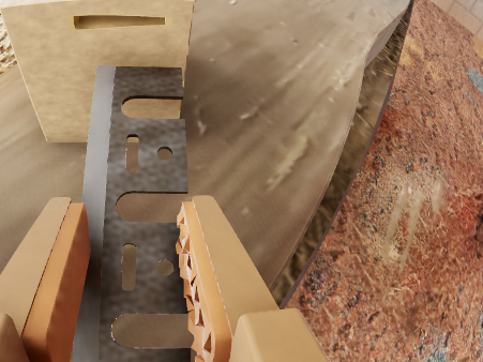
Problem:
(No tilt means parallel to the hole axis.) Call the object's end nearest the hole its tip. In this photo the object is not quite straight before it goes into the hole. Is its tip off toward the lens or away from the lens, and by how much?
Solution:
Toward the lens, 6°

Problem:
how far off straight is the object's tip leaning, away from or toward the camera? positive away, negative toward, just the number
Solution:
-6°

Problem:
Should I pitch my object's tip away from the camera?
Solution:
Yes.

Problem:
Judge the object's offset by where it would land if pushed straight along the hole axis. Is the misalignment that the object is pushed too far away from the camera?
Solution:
Yes

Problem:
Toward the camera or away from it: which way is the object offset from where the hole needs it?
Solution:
Away

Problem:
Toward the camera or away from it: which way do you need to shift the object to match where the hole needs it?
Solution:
Toward

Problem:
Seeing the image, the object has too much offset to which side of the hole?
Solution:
The right

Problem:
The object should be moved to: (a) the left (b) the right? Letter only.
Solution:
a

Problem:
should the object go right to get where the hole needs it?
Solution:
no
